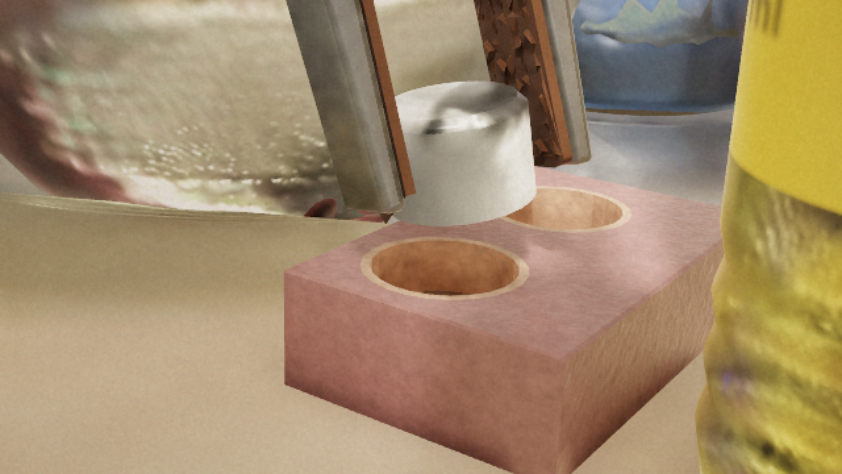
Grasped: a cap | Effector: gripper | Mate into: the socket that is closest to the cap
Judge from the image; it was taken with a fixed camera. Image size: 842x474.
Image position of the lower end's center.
(461, 197)
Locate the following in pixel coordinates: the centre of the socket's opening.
(444, 266)
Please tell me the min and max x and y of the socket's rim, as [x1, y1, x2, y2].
[369, 240, 519, 295]
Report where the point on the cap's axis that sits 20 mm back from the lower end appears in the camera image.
(449, 99)
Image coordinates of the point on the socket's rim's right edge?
(519, 269)
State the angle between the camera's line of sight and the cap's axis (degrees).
70°
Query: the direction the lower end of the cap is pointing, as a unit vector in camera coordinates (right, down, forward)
[0.12, 0.92, 0.38]
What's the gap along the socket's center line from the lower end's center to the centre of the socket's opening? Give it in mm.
15.8 mm
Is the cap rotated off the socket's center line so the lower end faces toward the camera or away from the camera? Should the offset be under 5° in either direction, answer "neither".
neither
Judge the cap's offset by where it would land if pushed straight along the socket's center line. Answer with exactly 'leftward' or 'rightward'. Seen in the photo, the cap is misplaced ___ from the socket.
rightward
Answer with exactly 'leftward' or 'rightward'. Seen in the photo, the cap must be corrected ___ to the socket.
leftward
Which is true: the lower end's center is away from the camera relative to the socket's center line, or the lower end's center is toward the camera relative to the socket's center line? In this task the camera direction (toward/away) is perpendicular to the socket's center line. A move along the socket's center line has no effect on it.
toward
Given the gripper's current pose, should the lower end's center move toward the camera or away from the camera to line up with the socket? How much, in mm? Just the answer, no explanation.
away, 2.2 mm
